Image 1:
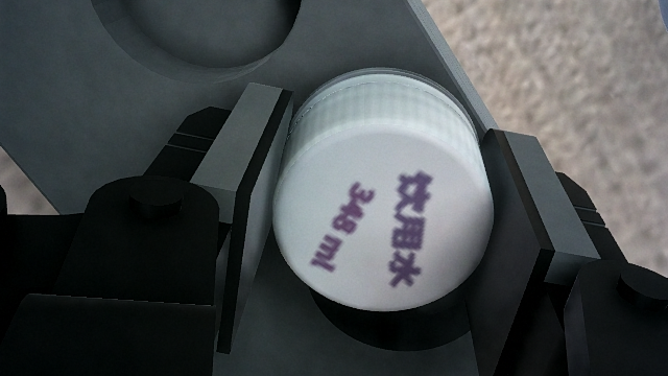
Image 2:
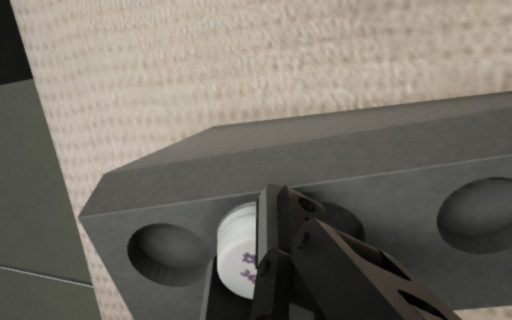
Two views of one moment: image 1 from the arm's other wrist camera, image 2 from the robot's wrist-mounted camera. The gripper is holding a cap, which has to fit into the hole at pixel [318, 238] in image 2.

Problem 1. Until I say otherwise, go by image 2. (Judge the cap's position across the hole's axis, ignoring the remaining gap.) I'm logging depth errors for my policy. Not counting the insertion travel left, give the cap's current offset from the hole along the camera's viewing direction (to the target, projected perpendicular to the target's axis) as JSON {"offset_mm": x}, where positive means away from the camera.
{"offset_mm": -3.0}

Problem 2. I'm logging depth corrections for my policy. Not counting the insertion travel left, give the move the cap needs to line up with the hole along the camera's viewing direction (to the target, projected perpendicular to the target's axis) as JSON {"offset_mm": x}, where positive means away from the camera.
{"offset_mm": 3.0}

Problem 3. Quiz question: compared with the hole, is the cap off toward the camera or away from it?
Toward it

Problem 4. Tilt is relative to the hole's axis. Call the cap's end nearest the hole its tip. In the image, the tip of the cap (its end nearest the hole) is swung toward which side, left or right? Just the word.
left

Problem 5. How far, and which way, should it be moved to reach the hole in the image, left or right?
21.7 mm right

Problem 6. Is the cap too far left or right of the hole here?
left
